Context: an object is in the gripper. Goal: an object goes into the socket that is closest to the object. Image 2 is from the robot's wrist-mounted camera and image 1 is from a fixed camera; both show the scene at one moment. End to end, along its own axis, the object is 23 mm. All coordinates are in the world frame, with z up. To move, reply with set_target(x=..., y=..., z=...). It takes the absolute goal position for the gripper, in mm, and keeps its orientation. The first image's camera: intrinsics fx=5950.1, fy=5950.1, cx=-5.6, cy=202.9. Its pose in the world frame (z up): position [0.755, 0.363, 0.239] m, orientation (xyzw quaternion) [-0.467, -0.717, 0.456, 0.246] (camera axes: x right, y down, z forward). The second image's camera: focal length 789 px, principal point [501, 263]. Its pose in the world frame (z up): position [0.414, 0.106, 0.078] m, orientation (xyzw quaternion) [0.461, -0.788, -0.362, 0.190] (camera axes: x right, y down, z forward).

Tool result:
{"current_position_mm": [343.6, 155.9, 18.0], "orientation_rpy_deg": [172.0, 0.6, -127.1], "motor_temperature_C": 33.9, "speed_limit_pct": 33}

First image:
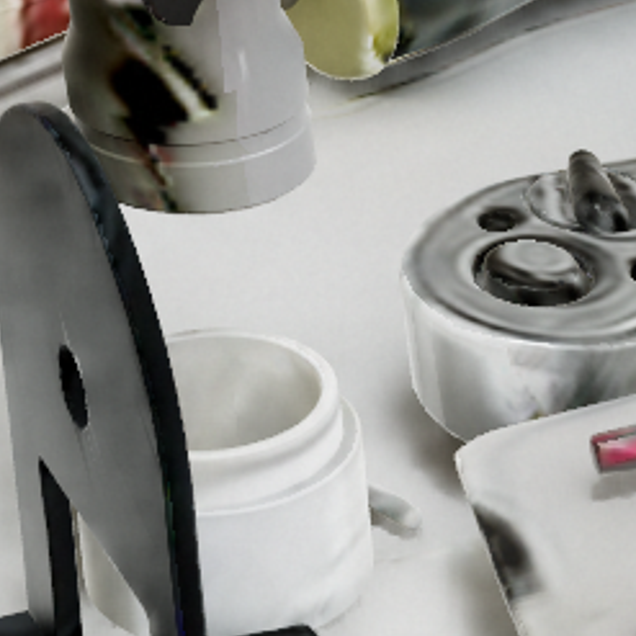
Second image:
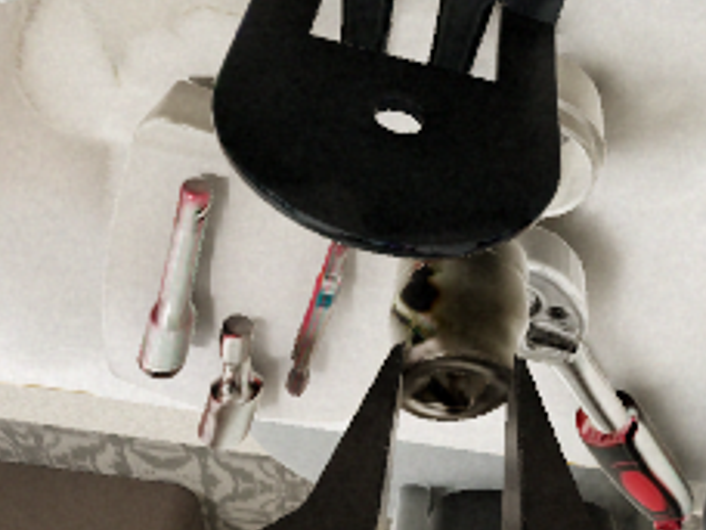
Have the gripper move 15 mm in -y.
set_target(x=343.6, y=140.9, z=18.0)
